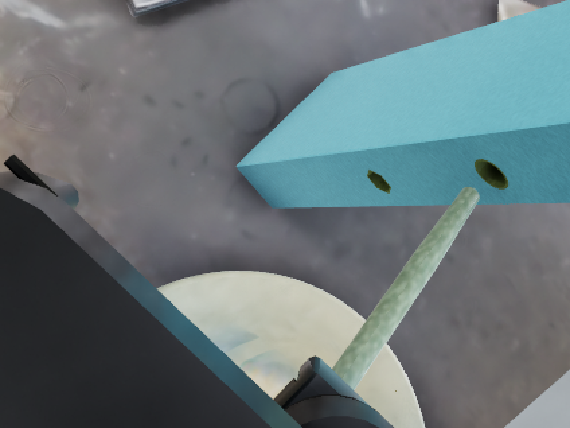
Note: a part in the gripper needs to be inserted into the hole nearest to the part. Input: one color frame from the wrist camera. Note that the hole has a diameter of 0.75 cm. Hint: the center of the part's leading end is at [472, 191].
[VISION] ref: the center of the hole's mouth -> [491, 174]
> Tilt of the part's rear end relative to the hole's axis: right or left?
Right

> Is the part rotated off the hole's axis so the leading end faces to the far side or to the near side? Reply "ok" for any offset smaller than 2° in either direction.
Far side

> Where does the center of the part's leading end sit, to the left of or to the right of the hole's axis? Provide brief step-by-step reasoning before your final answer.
Leading end at [472, 191], hole at [491, 174]
Gap along the axis ≈ 5.5 mm
Pushed straight in, it lands at [488, 173]
Its miss has a component of 2.9 px left
Scale that way ≈ 4.81 px/mm
Offset = 2.9 / 4.81 = 0.6 mm
Answer: Left

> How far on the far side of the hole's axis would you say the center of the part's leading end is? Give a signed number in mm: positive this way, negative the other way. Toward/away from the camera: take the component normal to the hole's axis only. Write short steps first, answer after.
Leading end at [472, 191], hole at [491, 174]
Gap along the axis ≈ 5.5 mm
Pushed straight in, it lands at [488, 173]
Its miss has a component of 1.4 px to the far side
Scale that way ≈ 2.21 px/mm
Offset = 1.4 / 2.21 = 0.6 mm
Answer: 0.6
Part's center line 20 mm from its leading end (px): [427, 256]
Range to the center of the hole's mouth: 18.6 cm
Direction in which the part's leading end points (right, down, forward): [0.49, -0.59, 0.64]
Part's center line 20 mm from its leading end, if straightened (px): [413, 260]
